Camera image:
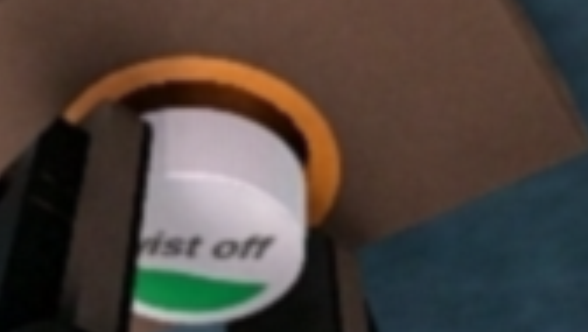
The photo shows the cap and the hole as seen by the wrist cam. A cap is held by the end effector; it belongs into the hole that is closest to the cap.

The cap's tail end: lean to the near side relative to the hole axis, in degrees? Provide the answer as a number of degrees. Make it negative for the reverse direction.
-4
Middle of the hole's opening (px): (194, 174)
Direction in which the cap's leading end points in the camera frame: [0.01, -0.64, 0.77]
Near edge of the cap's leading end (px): (198, 107)
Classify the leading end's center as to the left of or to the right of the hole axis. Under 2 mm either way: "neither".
neither
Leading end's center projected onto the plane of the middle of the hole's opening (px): (194, 174)
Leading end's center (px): (193, 190)
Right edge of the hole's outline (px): (312, 182)
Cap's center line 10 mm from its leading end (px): (190, 243)
